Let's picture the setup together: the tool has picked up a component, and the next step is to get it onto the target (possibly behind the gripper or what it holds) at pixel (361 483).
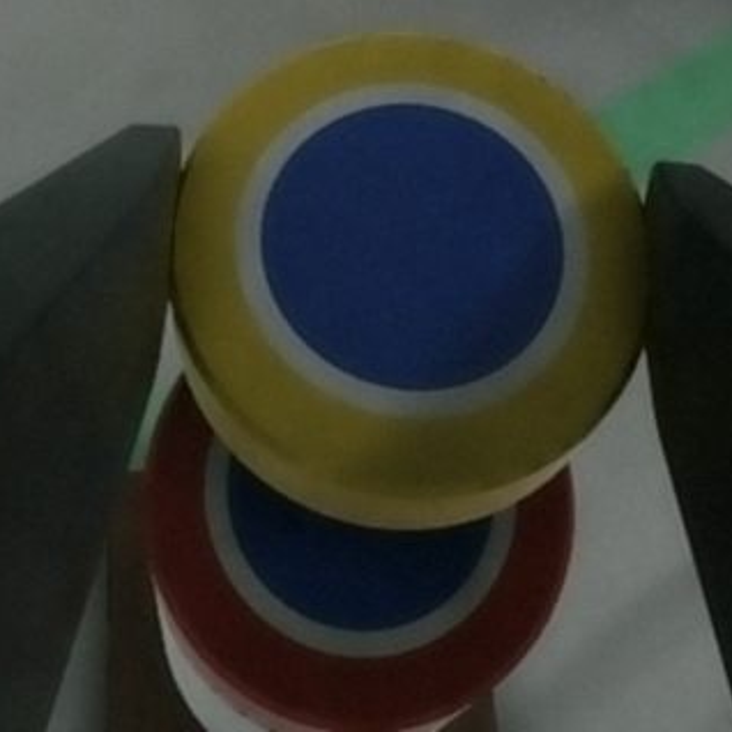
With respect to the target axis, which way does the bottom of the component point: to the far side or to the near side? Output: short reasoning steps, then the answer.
If it were straight, the component would be seen about 23° from end-on
It's seen about 21° from end-on
Its rear end leans 23 - 21 = 2° to the near side, so its bottom points to the far side
=> far side
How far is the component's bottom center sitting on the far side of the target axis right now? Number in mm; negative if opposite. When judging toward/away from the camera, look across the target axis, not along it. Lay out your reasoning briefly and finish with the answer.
Bottom at (398, 293), target at (361, 483)
Gap along the axis ≈ 13.2 mm
Pushed straight on, it lands at (382, 344)
Its miss has a component of 137.5 px to the far side
Scale that way ≈ 10.36 px/mm
Offset = 137.5 / 10.36 = 13.3 mm
=> +13.3
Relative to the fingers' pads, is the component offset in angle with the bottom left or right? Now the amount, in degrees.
0 degrees
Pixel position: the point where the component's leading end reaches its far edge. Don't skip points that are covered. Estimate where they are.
(460, 107)
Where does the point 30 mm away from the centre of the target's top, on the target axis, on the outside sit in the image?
(400, 376)
